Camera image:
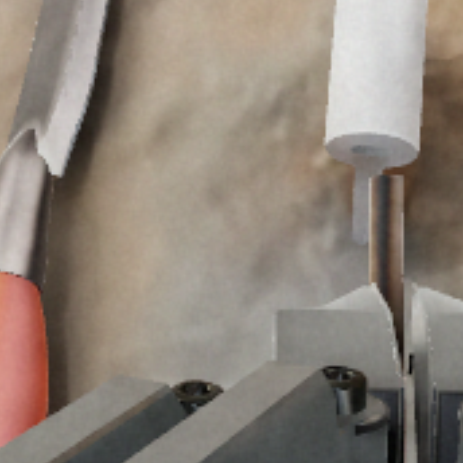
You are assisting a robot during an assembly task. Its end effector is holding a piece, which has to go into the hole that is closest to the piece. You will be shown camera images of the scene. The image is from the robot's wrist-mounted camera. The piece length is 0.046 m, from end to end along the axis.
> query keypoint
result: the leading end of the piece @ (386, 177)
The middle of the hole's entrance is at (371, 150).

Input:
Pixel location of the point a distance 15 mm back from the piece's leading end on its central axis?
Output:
(387, 285)
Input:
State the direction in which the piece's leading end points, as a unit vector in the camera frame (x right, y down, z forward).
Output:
[0.02, -0.88, 0.48]
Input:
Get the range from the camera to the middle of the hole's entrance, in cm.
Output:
24.1 cm
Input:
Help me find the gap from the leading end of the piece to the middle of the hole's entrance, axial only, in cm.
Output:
0.35 cm
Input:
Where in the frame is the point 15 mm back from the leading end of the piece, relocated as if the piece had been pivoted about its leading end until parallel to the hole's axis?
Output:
(379, 285)
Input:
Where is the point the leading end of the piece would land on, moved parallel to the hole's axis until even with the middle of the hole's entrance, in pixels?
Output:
(387, 152)
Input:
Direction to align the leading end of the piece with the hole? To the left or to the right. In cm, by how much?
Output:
left, 0.22 cm
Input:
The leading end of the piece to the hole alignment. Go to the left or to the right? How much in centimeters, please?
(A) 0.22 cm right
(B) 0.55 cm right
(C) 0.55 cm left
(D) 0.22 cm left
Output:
D
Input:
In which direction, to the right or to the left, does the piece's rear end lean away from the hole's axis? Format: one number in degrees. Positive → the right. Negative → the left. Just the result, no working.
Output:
+4
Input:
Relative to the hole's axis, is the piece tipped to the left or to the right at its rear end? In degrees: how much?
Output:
right, 4 degrees
